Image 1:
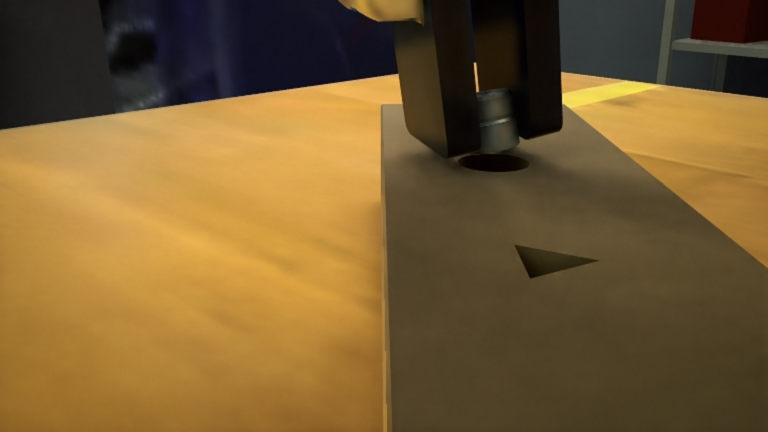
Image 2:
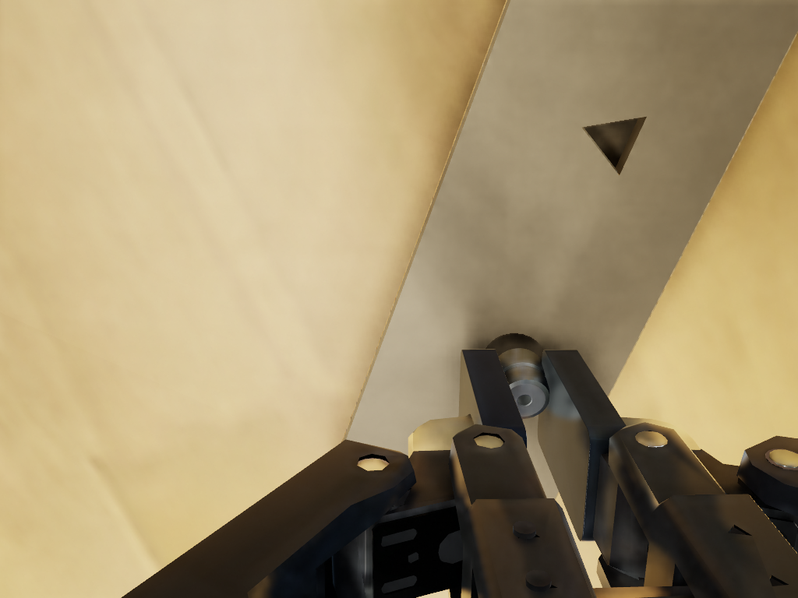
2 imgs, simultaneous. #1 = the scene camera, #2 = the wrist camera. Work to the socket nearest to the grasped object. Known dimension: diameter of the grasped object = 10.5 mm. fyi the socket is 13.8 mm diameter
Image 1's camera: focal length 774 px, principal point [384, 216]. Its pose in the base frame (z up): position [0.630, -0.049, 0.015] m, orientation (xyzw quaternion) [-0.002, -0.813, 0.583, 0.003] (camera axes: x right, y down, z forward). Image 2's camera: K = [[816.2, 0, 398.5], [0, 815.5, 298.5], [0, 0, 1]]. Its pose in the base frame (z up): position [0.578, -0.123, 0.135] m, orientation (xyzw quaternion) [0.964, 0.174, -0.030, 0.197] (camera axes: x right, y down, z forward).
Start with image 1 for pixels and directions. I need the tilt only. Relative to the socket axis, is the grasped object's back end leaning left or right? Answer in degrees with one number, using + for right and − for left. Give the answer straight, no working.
-12

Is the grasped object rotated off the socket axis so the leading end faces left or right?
Right

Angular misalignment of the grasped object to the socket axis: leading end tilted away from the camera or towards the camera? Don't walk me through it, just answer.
Towards

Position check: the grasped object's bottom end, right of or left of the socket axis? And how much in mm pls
Left, 0.3 mm

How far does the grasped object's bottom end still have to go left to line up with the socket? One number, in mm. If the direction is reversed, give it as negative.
-0.3
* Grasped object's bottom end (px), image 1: [492, 148]
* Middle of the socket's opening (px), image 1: [493, 162]
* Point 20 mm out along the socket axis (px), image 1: [498, 58]
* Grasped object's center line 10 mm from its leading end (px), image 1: [484, 97]
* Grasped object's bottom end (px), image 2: [516, 367]
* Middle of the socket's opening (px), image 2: [514, 363]
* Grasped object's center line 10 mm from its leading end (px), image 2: [524, 397]
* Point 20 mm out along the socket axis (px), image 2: [514, 409]
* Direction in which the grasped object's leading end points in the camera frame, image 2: [-0.02, -0.52, 0.85]
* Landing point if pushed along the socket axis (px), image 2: [516, 361]
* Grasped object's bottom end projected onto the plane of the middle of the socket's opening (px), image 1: [491, 163]

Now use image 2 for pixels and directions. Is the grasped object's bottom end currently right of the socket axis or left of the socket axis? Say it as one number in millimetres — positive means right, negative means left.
0.5
